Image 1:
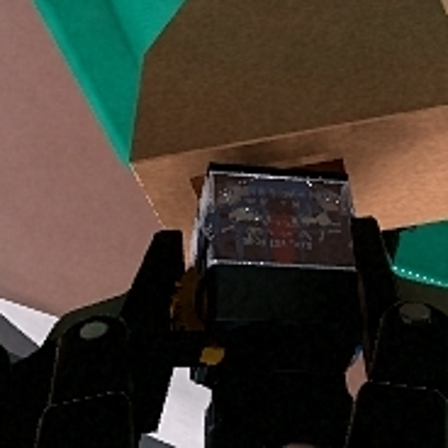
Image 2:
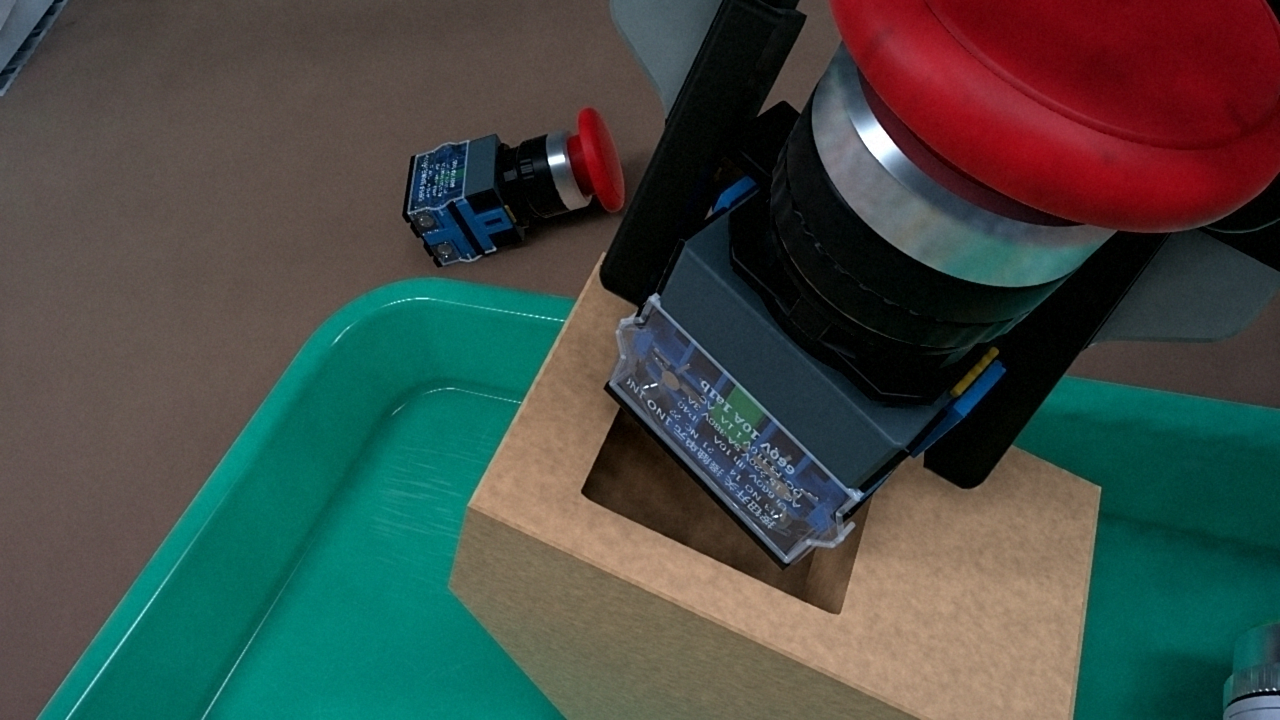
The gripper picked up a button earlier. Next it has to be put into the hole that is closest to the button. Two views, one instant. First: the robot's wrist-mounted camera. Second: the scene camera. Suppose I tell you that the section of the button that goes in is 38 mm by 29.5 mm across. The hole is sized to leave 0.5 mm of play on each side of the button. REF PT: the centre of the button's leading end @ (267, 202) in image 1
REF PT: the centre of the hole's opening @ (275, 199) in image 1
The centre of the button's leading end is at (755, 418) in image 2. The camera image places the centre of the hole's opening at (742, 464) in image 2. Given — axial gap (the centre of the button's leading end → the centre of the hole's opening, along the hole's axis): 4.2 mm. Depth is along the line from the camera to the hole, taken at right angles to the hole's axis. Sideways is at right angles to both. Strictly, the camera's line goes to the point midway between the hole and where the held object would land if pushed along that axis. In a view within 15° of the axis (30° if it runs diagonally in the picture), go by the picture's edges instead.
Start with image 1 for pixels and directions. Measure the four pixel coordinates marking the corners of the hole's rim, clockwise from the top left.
(188, 177), (340, 150), (356, 219), (217, 242)

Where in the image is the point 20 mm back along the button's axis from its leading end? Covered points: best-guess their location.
(272, 279)

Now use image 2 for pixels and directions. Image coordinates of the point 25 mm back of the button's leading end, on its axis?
(824, 329)

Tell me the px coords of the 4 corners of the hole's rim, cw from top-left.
(656, 327), (888, 436), (839, 618), (578, 495)

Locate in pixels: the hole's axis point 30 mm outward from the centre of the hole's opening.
(825, 364)

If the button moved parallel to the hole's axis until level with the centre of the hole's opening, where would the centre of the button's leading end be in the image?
(746, 430)

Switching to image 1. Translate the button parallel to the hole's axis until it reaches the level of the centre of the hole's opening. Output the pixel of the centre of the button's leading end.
(267, 188)

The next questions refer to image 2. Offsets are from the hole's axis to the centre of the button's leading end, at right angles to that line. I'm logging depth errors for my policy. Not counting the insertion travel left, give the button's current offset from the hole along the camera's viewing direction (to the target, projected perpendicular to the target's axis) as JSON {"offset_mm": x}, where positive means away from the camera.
{"offset_mm": 4.8}

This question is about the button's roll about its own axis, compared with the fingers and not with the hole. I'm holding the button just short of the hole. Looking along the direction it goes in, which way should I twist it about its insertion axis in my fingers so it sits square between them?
Counterclockwise

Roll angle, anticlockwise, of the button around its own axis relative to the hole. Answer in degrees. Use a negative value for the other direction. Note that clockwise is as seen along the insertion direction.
-23

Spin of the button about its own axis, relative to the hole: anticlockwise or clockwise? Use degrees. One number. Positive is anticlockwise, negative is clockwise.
-23

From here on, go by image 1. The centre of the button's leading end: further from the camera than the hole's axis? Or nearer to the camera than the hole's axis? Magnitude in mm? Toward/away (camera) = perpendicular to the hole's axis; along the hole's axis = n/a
5.1 mm nearer

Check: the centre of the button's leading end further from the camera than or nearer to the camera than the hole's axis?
Nearer
